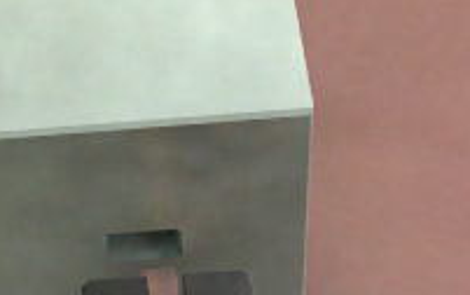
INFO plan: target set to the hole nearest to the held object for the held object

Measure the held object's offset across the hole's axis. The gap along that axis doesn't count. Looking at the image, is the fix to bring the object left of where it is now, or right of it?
The fix is to bring it left.
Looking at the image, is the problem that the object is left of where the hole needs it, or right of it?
It's right of it.
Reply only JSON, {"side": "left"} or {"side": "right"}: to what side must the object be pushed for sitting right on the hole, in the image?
{"side": "left"}
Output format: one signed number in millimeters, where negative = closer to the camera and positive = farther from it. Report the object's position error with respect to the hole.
3.8
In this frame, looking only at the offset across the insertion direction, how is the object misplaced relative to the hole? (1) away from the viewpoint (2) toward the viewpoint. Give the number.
1
